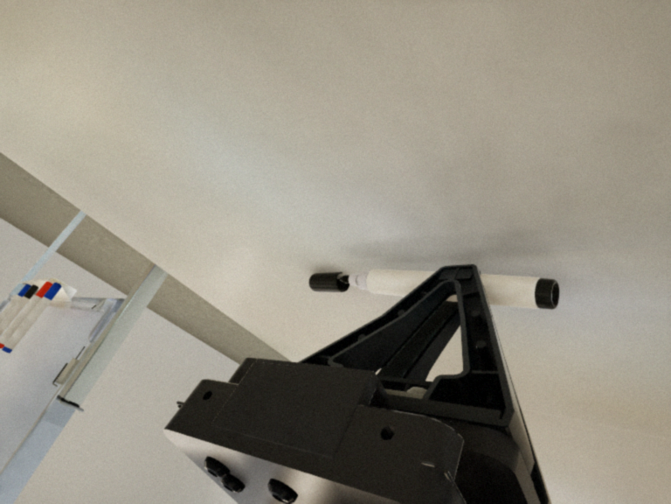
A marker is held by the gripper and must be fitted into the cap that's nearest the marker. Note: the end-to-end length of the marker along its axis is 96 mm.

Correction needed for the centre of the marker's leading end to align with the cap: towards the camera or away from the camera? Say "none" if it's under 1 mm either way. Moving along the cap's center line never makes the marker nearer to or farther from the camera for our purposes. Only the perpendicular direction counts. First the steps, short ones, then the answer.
Leading end at (340, 278), cap at (343, 281)
Gap along the axis ≈ 10.2 mm
Pushed straight in, it lands at (326, 279)
Its miss has a component of 16.9 px towards the camera
Scale that way ≈ 1.41 px/mm
Offset = 16.9 / 1.41 = 12.0 mm
=> Away
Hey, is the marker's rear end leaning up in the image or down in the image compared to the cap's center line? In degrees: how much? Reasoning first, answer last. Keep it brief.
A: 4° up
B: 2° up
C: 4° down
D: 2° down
Leading end at (340, 278)
50 mm back along its center line: (431, 285)
If it were straight, that would be at (428, 276)
The difference has a component of 9.1 px down in the image
At about 2.5 px/mm, that's 9.1 / 2.5 = 3.6 mm
Its rear end leans asin(3.6 / 50) = 4° that way, so its leading end points up in the image
=> C
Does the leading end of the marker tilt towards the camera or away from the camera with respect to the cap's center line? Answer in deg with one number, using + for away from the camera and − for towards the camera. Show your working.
If it were straight, the marker would be seen about 45° from end-on
It's seen about 48° from end-on
Its rear end leans 48 - 45 = 3° away from the camera, so its leading end points towards the camera
=> -3
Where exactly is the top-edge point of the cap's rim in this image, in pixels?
(343, 273)
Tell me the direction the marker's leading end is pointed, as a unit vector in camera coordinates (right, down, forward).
[-0.73, -0.01, 0.68]
